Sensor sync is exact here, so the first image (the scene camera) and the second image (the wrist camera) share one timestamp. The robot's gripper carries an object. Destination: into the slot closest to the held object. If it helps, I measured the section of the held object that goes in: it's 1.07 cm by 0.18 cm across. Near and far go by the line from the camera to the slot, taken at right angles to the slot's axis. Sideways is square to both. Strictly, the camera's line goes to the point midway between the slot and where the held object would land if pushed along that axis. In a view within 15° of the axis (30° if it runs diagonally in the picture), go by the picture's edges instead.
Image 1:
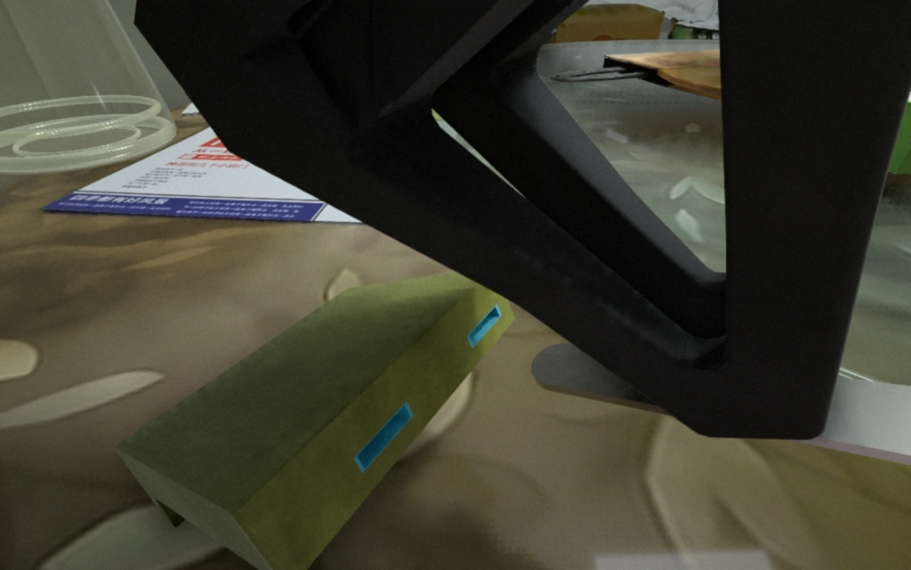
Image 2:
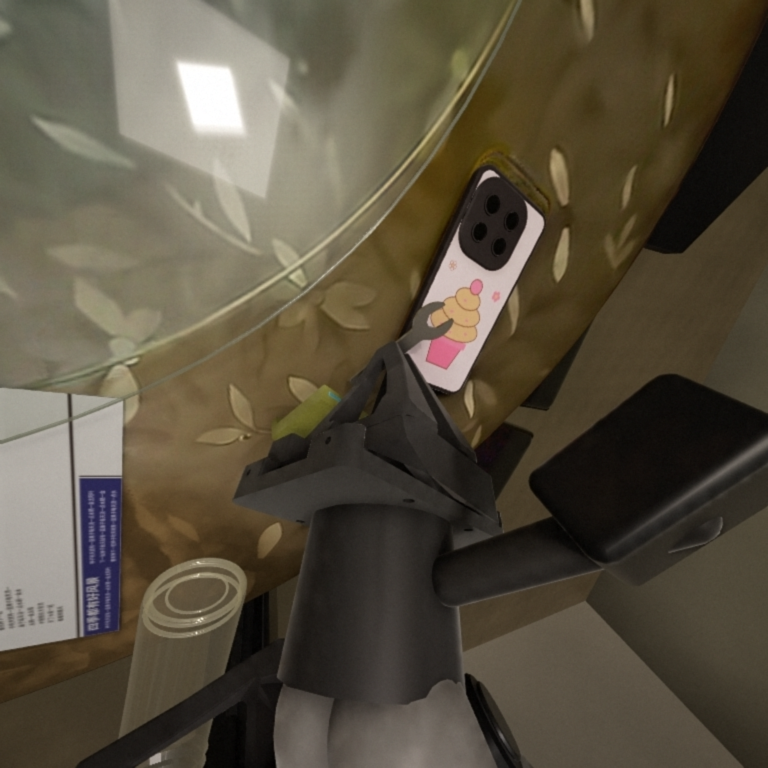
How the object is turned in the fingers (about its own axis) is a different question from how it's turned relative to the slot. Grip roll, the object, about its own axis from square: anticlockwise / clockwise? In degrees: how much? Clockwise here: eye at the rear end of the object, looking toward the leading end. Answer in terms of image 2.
5 degrees anticlockwise
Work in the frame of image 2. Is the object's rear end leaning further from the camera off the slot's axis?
Yes
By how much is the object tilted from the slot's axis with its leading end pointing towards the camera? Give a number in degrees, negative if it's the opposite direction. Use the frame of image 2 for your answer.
+7
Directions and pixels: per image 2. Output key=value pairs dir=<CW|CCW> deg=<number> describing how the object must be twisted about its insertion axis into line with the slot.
dir=CW deg=9
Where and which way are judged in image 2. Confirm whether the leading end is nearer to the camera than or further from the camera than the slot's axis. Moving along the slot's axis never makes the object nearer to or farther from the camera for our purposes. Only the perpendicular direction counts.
Further
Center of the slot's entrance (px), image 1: (485, 325)
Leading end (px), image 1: (534, 362)
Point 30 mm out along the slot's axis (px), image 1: (627, 318)
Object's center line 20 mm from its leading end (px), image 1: (640, 379)
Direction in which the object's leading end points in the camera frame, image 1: [-0.77, -0.03, 0.64]
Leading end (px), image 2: (352, 385)
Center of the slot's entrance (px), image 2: (336, 398)
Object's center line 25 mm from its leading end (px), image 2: (380, 363)
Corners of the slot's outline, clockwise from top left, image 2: (330, 392), (343, 401), (342, 403), (329, 395)
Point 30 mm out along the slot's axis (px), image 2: (368, 373)
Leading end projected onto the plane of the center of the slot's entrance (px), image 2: (341, 393)
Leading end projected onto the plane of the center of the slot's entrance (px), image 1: (488, 361)
